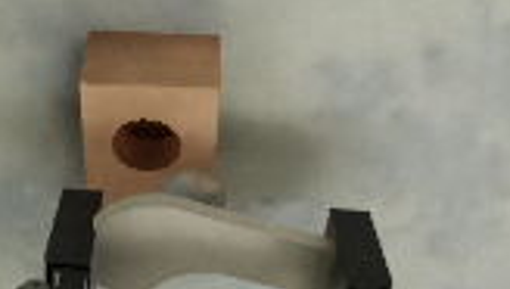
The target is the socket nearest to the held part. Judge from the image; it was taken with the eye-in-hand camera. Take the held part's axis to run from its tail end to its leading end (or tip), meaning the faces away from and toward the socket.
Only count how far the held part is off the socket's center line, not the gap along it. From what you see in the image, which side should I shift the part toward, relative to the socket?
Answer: The left
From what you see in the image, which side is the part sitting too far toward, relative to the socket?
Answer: The right
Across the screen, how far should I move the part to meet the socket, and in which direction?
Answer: 10 mm to the left
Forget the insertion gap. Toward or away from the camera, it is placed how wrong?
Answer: Too much toward the camera
